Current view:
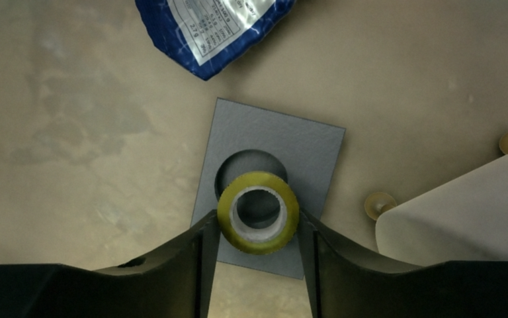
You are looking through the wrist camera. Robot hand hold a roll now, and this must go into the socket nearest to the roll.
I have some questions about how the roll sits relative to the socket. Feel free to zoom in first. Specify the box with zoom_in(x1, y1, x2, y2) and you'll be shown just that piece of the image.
zoom_in(170, 120, 350, 300)
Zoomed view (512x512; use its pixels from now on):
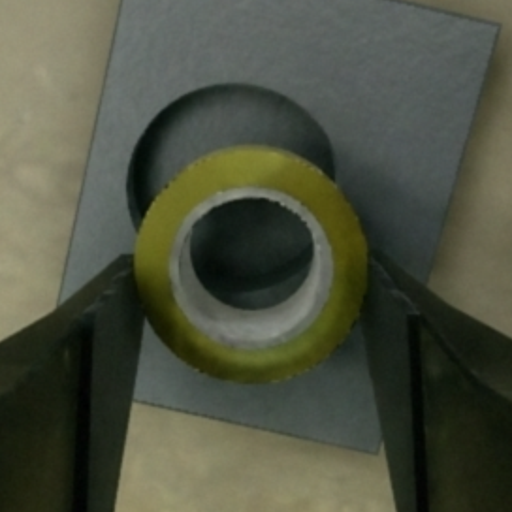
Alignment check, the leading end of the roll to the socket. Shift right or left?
left
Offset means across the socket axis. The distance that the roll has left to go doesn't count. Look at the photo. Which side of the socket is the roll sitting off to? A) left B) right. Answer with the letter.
B
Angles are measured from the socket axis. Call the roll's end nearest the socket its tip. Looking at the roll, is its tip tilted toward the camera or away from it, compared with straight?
away
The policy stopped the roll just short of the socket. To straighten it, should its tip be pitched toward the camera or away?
Its tip should be pitched toward the camera.
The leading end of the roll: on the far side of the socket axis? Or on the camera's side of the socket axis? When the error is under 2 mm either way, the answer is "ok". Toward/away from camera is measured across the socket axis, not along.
far side
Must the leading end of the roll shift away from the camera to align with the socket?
no
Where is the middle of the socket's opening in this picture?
[233, 190]
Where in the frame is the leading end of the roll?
[251, 248]
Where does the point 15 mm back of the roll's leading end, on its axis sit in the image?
[250, 265]
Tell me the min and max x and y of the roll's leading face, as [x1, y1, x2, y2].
[147, 144, 356, 352]
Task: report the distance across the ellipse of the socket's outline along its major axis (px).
215 px
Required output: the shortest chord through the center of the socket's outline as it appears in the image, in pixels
208 px
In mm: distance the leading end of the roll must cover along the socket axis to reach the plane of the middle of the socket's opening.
Unclear when looking along the axis: about 0 to 13 mm. A look from the side would help.
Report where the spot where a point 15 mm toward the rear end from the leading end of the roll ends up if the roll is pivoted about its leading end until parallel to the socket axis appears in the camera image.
[253, 273]
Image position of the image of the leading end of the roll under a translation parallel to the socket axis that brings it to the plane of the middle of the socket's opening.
[250, 233]
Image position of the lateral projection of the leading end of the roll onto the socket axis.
[233, 202]
